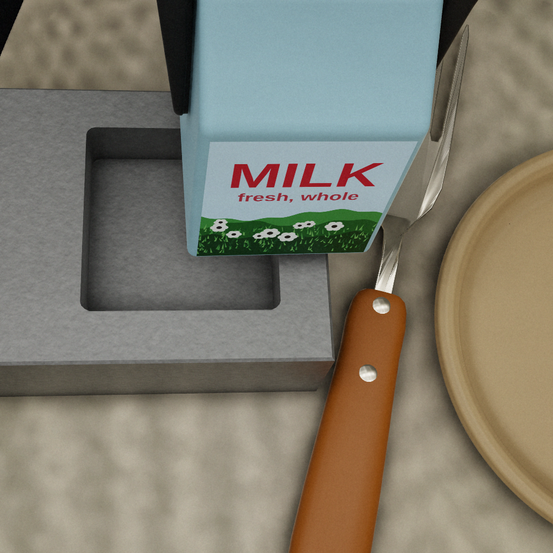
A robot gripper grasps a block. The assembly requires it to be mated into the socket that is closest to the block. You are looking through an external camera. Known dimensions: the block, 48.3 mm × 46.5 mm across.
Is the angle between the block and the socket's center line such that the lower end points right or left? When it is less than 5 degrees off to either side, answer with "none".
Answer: none

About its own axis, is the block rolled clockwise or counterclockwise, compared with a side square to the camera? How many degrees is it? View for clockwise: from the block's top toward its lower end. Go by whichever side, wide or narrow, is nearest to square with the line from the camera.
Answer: Counterclockwise, 17 degrees

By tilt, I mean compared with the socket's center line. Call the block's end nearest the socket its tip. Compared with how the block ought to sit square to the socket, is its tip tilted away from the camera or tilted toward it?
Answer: Toward it

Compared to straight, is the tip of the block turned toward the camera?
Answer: Yes

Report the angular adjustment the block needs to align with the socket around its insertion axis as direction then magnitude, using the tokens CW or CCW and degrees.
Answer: CW 2

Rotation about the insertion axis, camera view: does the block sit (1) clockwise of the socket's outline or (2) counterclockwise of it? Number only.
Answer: 2

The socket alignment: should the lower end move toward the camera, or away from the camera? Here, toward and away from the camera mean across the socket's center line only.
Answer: Toward

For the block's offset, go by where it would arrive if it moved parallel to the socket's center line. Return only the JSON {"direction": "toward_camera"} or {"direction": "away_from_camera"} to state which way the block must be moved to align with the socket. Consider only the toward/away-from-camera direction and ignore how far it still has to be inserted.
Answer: {"direction": "toward_camera"}
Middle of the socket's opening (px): [181, 215]
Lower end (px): [271, 174]
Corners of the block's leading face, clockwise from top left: [178, 99], [345, 100], [369, 254], [187, 258]
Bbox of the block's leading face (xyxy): [178, 99, 369, 258]
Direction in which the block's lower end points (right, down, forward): [-0.13, 0.42, 0.90]
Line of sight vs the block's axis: 33 degrees
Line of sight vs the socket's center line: 24 degrees
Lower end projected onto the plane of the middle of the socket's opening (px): [270, 180]
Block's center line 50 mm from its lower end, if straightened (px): [294, 65]
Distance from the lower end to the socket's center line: 26 mm
